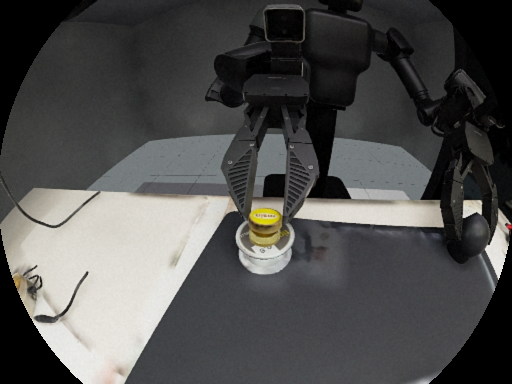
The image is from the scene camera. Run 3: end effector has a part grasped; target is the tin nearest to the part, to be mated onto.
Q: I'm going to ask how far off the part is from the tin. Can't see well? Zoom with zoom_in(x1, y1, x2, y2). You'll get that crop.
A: zoom_in(230, 160, 330, 260)
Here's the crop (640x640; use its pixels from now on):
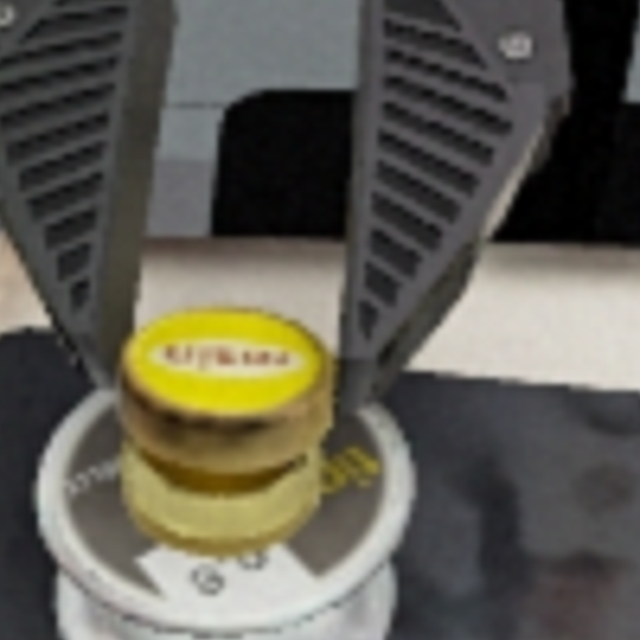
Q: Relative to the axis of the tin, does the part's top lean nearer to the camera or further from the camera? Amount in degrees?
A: further, 10°
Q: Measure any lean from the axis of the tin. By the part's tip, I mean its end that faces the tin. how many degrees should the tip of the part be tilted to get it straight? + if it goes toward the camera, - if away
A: -10°
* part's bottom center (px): [225, 405]
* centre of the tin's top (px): [221, 431]
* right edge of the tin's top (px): [315, 430]
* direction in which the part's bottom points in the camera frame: [0.00, 0.90, 0.43]
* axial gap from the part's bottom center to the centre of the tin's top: 5.7 mm
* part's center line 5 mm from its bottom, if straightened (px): [225, 379]
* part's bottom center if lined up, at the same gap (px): [221, 403]
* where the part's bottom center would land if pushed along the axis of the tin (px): [225, 433]
